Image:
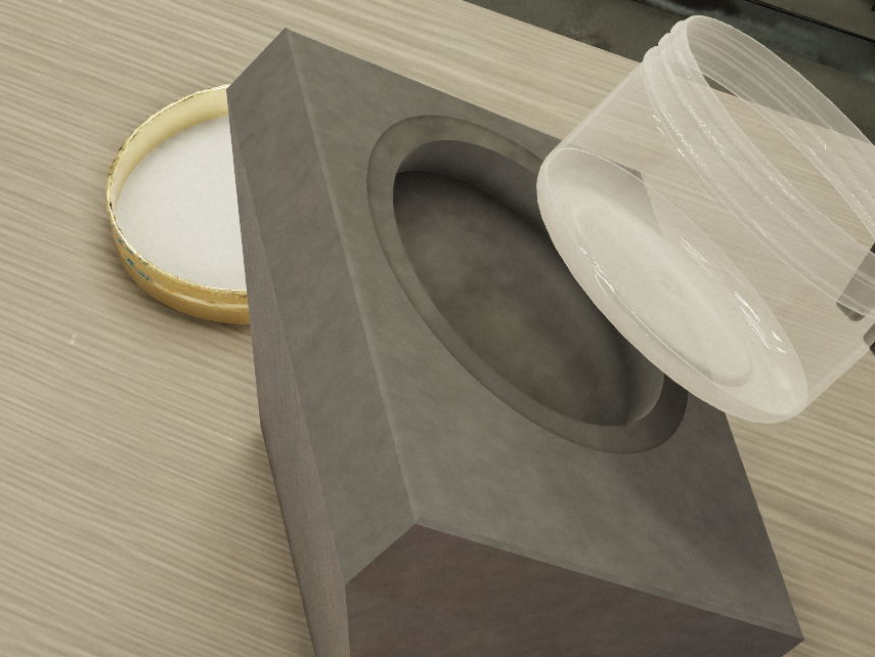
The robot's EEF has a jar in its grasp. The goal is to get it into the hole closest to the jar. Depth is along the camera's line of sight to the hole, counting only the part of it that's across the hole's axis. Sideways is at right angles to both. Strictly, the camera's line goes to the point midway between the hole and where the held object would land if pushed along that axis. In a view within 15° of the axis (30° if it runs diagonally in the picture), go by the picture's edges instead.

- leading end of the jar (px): [655, 299]
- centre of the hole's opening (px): [531, 279]
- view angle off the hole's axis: 60.4°
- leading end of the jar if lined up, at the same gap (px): [592, 224]
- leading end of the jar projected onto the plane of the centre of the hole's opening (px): [593, 353]
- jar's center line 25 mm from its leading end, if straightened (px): [730, 234]
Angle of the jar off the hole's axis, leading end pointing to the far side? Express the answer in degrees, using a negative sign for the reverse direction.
-10.3
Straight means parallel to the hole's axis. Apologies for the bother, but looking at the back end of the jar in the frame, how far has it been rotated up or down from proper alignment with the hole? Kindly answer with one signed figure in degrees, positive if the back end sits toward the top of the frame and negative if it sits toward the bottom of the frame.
+2.2°
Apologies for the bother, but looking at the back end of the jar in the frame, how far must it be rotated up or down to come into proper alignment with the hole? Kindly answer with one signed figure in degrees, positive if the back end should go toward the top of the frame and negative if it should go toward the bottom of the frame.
-2.2°
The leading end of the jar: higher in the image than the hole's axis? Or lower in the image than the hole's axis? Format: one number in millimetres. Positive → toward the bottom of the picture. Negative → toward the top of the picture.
+22.6
